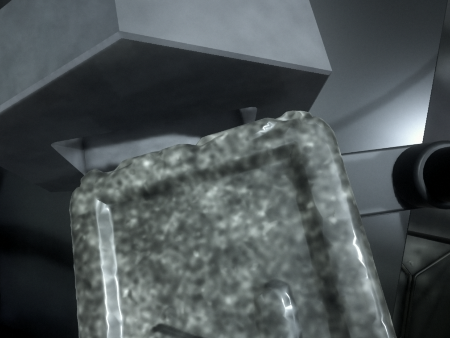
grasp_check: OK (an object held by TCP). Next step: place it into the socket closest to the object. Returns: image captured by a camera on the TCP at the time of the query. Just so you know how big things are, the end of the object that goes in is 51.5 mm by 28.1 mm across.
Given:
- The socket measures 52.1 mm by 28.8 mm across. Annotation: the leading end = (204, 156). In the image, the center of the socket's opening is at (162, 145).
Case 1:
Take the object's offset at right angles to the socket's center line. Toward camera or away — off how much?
21.1 mm toward the camera.
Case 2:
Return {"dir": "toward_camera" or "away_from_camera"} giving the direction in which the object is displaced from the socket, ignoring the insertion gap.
{"dir": "toward_camera"}
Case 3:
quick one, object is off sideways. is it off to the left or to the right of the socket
to the right
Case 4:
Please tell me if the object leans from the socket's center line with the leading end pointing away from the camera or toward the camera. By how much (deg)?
away, 2°
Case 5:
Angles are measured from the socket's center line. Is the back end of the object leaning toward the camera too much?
Yes
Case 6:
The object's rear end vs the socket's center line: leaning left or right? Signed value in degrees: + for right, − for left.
0
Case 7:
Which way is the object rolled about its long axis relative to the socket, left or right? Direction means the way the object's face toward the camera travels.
left
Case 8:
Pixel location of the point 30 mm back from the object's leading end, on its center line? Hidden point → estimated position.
(234, 300)
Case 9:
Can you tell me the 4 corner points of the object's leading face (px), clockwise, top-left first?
(75, 168), (300, 96), (308, 146), (142, 194)
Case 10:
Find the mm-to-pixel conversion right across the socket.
3.6
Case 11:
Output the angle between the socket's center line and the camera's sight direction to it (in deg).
69°
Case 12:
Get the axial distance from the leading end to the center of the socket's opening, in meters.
0.0124 m
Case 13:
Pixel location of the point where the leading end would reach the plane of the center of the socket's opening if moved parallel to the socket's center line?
(194, 104)
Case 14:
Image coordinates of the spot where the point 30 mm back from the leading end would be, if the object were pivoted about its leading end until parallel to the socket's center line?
(234, 300)
